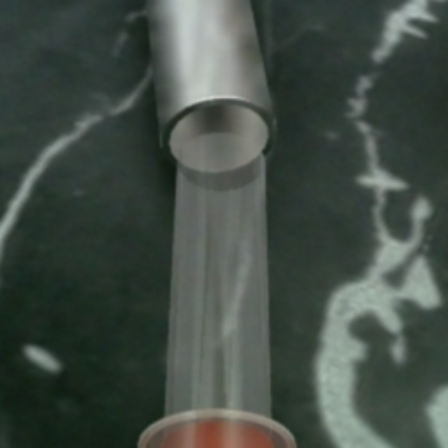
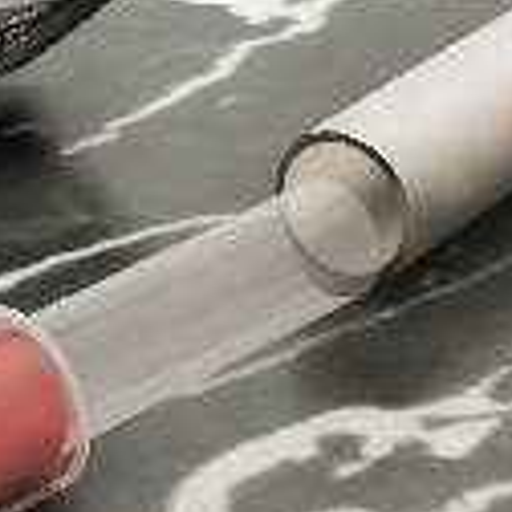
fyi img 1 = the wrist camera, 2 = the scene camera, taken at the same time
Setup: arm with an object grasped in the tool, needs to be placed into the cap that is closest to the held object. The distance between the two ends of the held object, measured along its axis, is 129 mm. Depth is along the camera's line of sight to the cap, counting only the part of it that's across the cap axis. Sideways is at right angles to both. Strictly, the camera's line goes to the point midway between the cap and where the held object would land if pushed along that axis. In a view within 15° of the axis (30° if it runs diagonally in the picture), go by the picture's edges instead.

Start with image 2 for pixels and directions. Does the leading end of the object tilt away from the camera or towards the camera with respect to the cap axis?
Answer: Towards
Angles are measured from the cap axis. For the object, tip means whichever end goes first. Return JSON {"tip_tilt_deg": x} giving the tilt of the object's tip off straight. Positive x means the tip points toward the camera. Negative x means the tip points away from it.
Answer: {"tip_tilt_deg": 6}
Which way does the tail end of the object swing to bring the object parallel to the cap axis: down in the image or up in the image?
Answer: Down
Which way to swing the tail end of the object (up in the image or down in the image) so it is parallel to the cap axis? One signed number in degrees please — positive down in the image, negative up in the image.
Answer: 5
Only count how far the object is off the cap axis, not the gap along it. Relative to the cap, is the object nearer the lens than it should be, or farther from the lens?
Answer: Farther
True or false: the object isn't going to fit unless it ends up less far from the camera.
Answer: True
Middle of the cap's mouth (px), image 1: x=219, y=139
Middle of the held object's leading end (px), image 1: x=221, y=162
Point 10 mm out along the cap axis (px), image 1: x=228, y=203
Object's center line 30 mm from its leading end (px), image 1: x=217, y=384
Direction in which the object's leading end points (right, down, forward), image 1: [0.00, -0.75, 0.66]
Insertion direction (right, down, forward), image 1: [-0.13, -0.75, 0.65]
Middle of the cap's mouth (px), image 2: x=342, y=208
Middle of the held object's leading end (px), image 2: x=332, y=239
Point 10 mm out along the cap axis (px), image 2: x=276, y=251
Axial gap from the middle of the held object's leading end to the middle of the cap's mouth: 2 mm
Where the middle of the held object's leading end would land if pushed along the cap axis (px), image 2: x=344, y=231
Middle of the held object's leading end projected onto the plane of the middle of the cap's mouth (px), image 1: x=219, y=151
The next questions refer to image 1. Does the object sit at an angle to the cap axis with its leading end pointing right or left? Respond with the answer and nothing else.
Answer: Right
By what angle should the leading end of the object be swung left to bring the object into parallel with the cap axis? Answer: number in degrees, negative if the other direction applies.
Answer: 7
